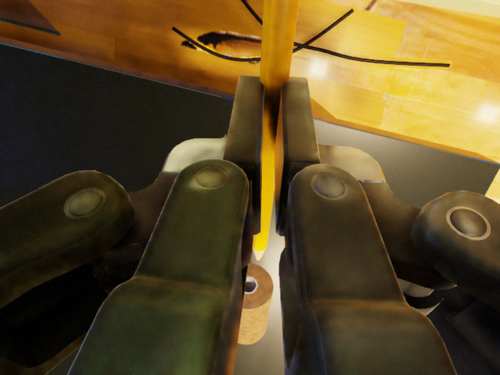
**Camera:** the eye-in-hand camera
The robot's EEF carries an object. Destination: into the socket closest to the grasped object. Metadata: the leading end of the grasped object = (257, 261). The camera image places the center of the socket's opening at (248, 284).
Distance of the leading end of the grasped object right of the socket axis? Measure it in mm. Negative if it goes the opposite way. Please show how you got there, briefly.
Leading end at (257, 261), socket at (248, 284)
Gap along the axis ≈ 8.9 mm
Pushed straight in, it lands at (256, 270)
Its miss has a component of 7.7 px right
Scale that way ≈ 1.97 px/mm
Offset = 7.7 / 1.97 = 3.9 mm
So: 3.9
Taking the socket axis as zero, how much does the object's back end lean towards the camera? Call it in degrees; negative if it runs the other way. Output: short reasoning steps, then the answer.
If it were straight, the object would be seen about 32° from end-on
It's seen about 28° from end-on
Its back end leans 32 - 28 = 4° towards the camera, so its leading end points away from the camera
So: 4
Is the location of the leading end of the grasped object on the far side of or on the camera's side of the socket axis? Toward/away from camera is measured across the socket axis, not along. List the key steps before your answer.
Leading end at (257, 261), socket at (248, 284)
Gap along the axis ≈ 8.9 mm
Pushed straight in, it lands at (256, 270)
Its miss has a component of 14.7 px away from the camera
Scale that way ≈ 1.79 px/mm
Offset = 14.7 / 1.79 = 8.2 mm
So: Far side
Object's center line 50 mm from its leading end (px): (263, 198)
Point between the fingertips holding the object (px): (271, 108)
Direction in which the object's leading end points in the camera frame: [-0.02, 0.65, 0.76]
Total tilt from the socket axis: 5°
